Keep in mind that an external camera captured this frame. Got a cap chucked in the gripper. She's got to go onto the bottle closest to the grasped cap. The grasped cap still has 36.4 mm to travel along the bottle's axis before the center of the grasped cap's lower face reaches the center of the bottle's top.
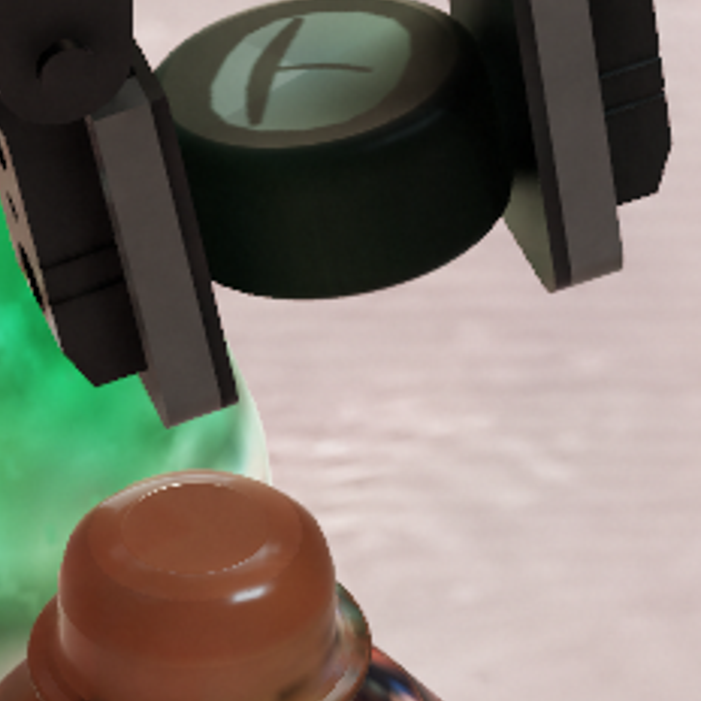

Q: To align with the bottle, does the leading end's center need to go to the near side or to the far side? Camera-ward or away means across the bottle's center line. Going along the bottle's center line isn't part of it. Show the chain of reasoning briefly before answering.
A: Leading end at (345,217), bottle at (194,527)
Gap along the axis ≈ 36.4 mm
Pushed straight on, it lands at (352,539)
Its miss has a component of 16.6 px to the near side
Scale that way ≈ 6.57 px/mm
Offset = 16.6 / 6.57 = 2.5 mm
So: far side
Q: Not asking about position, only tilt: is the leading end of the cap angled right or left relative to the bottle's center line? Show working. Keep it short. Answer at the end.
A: Leading end at (345,217)
10 mm back along its center line: (324,123)
If it were straight, that would be at (343,123)
The difference has a component of 18.9 px left
At about 11.34 px/mm, that's 18.9 / 11.34 = 1.7 mm
Its tail end leans asin(1.7 / 10) = 10° that way, so its leading end points right
So: right
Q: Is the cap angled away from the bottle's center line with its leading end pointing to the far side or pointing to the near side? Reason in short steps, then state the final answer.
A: If it were straight, the cap would be seen about 55° from end-on
It's seen about 58° from end-on
Its tail end leans 58 - 55 = 3° to the far side, so its leading end points to the near side
So: near side
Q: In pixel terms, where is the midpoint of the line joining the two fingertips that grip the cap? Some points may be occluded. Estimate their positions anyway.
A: (352,239)
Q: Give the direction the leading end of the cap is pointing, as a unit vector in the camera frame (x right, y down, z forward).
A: [0.17, 0.78, 0.60]
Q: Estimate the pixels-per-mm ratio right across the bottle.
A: 10.7
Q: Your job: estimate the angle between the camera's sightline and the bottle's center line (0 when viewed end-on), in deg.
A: 52
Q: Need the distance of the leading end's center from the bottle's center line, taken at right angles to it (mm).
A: 14.9
